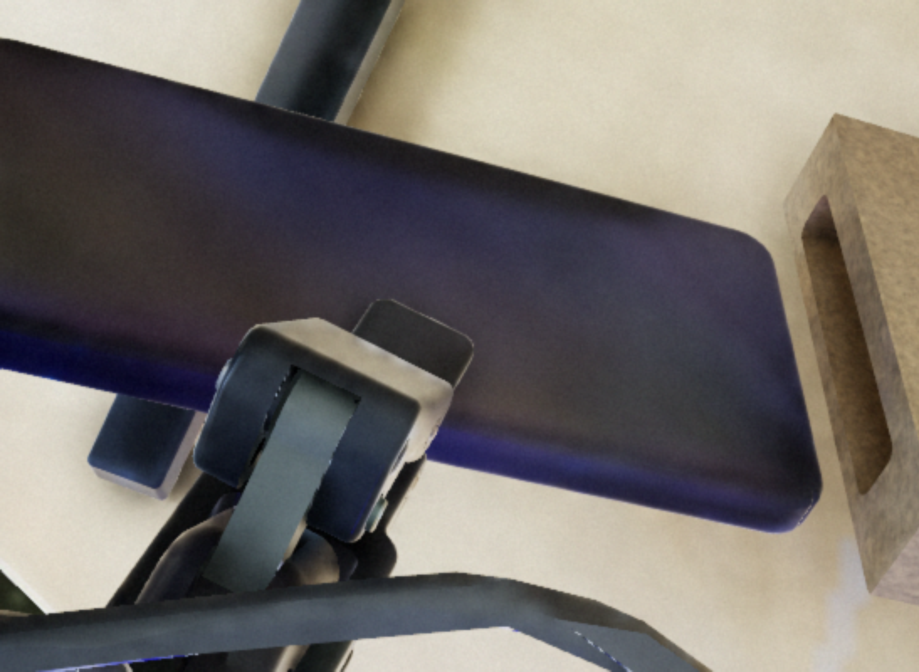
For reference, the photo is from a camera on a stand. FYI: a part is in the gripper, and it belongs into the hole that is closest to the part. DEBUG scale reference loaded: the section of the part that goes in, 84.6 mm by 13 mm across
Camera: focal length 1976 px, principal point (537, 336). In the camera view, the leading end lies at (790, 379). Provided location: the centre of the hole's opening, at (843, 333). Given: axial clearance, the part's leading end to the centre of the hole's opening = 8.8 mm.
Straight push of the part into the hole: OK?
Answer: Not yet. Shift the part 12.4 mm toward the top of the picture and 0.7 mm to the near side. Then push it straight in.
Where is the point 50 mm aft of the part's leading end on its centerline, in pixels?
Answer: (573, 327)
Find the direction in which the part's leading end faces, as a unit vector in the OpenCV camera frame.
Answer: [0.93, 0.22, 0.28]
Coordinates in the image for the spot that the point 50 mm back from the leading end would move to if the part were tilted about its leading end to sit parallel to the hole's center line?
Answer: (573, 323)
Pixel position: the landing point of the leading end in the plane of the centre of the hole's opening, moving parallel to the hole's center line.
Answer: (827, 388)
